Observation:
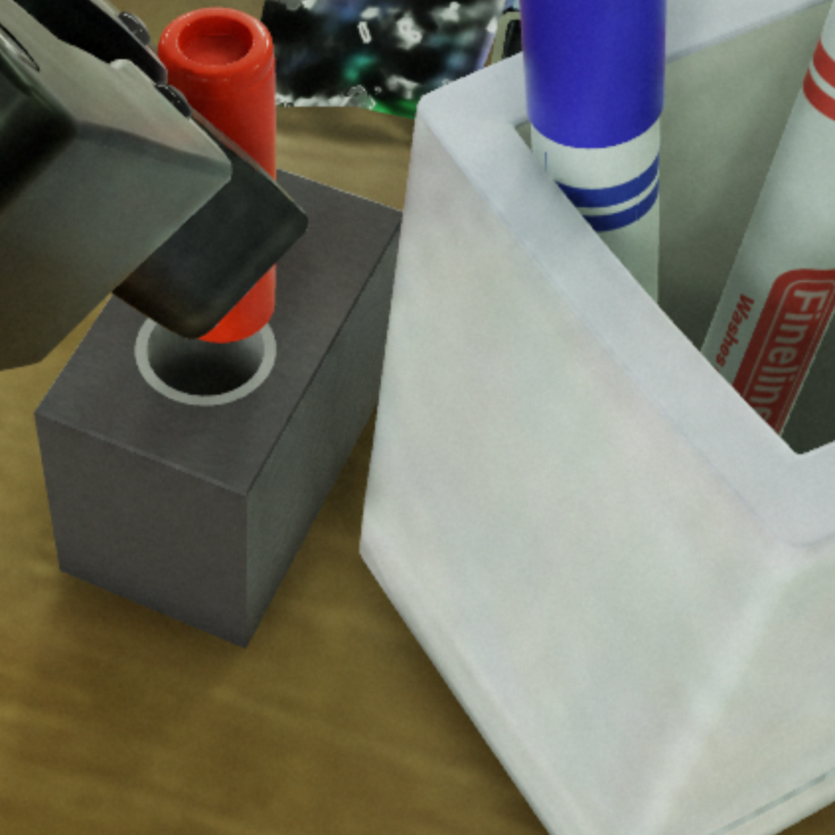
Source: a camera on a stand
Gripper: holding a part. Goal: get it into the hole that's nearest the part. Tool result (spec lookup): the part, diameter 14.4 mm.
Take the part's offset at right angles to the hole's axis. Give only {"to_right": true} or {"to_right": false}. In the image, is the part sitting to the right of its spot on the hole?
{"to_right": true}
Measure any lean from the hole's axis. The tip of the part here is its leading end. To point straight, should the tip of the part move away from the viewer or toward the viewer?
away
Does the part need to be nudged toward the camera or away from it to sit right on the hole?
Toward it
